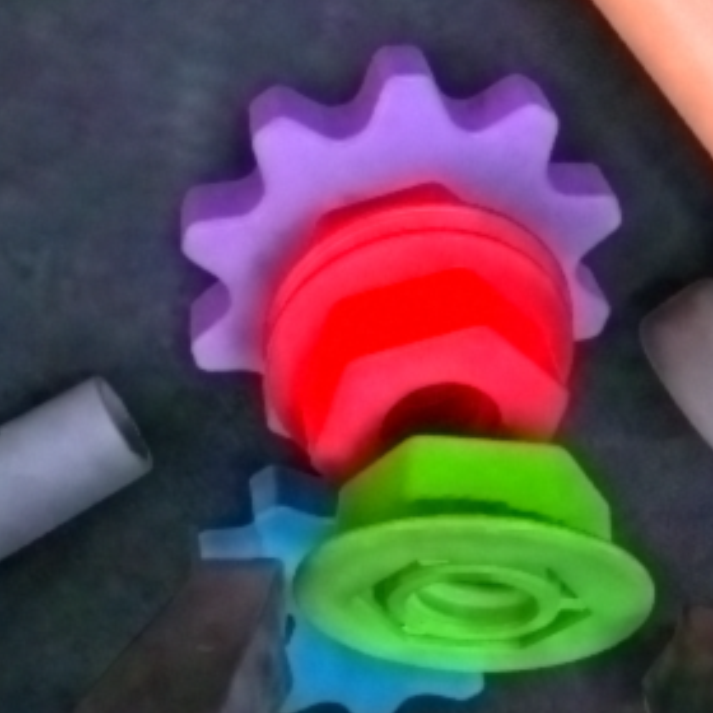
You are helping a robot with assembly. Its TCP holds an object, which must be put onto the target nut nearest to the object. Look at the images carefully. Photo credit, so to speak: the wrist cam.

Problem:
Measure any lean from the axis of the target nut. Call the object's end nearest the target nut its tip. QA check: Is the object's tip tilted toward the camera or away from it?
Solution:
The tip is tilted 14.7° toward the camera.
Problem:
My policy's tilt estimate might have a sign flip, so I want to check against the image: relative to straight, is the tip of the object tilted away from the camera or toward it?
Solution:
The tip is tilted toward the camera.
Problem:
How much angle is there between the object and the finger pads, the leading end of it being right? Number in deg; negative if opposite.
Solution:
+0.8
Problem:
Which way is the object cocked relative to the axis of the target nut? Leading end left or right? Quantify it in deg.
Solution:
15.8° right
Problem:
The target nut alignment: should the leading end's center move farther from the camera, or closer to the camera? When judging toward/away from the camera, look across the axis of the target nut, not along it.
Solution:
closer
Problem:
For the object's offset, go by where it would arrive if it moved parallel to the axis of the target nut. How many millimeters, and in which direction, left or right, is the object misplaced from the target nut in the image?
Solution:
1.5 mm, right
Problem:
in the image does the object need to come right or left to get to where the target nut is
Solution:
left
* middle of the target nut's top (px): (440, 433)
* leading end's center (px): (475, 498)
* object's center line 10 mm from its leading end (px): (473, 587)
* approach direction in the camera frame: [-0.24, -0.41, 0.88]
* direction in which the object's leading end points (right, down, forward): [-0.01, -0.67, 0.74]
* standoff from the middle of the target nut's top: 5.6 mm
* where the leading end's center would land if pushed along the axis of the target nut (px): (464, 463)
